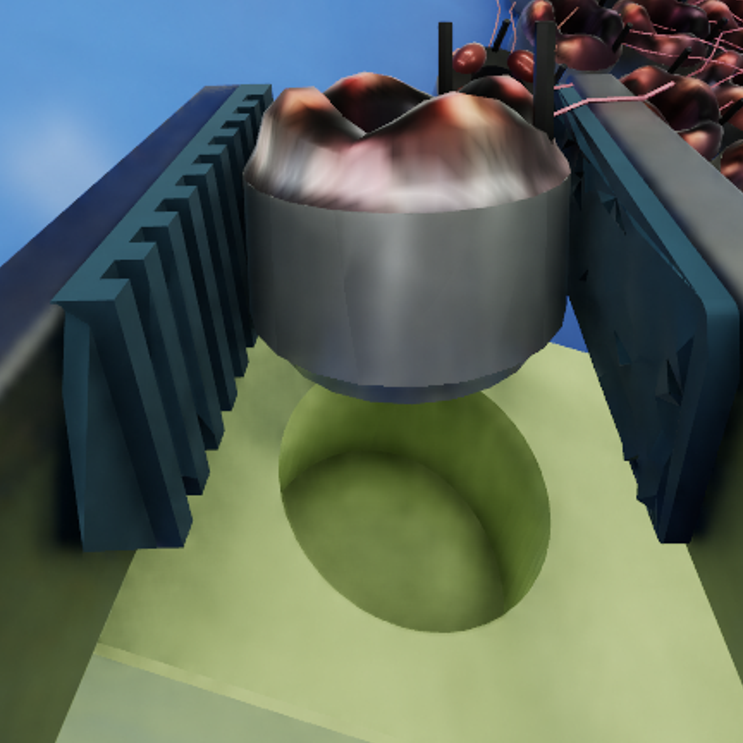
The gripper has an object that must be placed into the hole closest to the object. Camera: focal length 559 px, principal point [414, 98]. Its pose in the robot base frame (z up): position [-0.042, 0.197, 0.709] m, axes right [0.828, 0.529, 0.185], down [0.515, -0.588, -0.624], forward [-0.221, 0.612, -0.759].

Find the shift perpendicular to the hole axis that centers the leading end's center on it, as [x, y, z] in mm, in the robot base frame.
[5.9, 5.0, -1.5]

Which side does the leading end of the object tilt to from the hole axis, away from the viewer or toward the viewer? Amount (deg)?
6° toward

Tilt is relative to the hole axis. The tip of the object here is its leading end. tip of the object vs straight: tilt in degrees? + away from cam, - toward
-6°

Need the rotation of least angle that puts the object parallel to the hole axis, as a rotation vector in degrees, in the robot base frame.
[4, 16, -8]

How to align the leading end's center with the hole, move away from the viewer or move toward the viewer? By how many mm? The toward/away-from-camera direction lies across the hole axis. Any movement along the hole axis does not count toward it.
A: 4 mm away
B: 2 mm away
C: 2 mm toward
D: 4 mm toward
A

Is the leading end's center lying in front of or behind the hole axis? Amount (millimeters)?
4 mm in front

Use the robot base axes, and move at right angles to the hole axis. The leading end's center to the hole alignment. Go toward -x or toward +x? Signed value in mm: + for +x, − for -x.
6

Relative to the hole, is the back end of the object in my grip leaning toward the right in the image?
No

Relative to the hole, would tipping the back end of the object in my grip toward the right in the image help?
Yes

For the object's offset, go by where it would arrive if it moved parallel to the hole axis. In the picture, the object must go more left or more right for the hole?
More right
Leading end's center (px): [409, 318]
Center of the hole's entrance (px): [417, 464]
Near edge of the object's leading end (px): [367, 402]
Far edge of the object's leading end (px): [435, 264]
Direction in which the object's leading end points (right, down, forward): [0.01, 0.99, 0.14]
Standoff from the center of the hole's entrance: 25 mm
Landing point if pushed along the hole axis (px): [361, 471]
